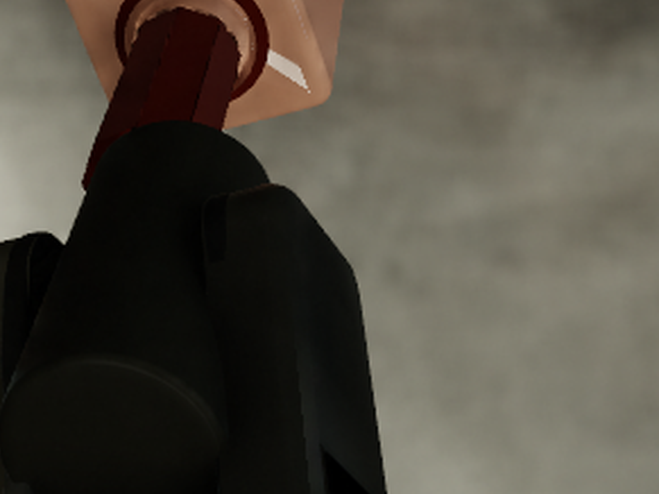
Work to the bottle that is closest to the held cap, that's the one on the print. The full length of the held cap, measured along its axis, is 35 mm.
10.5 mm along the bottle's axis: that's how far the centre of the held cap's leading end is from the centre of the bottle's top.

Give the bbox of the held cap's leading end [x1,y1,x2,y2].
[91, 118, 275, 279]
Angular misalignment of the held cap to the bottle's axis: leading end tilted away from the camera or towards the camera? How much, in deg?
Away, 1°
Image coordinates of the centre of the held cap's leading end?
[182, 201]
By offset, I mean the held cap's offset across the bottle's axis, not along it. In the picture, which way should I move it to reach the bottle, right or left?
left
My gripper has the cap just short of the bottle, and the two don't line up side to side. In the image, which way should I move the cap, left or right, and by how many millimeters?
Left, 3.9 mm
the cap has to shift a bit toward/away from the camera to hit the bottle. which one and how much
away, 6.1 mm
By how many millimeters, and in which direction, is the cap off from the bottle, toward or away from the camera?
6.1 mm toward the camera
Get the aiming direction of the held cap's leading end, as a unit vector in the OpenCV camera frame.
[0.18, -0.44, 0.88]
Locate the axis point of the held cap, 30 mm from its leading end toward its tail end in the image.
[122, 413]
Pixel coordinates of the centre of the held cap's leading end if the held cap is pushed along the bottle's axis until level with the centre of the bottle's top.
[198, 143]
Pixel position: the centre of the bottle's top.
[144, 182]
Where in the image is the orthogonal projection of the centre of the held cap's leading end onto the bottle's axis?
[125, 241]
